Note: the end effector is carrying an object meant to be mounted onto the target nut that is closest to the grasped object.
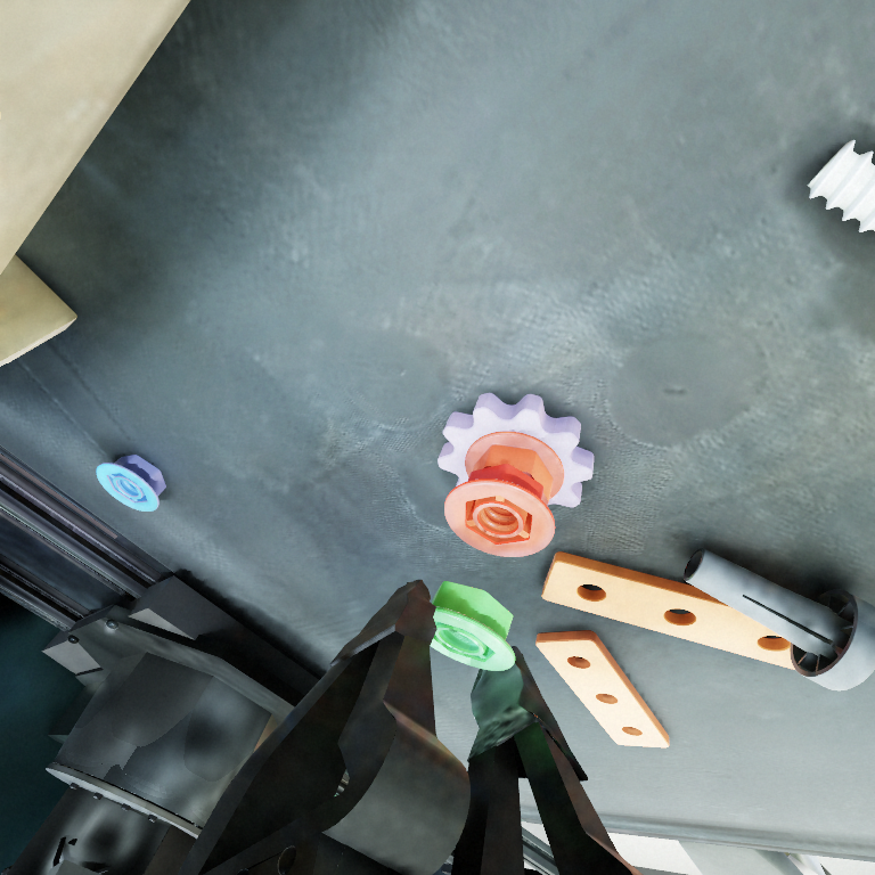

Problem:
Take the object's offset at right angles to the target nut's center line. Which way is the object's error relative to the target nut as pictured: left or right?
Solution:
Left

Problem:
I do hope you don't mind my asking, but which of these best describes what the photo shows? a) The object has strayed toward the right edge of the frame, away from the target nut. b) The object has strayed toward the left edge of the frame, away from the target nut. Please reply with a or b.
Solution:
b

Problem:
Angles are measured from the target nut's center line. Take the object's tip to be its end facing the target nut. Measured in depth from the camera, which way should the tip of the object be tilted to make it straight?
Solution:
Away from the camera

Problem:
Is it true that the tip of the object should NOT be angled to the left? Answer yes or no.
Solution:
no

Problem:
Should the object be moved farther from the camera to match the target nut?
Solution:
No
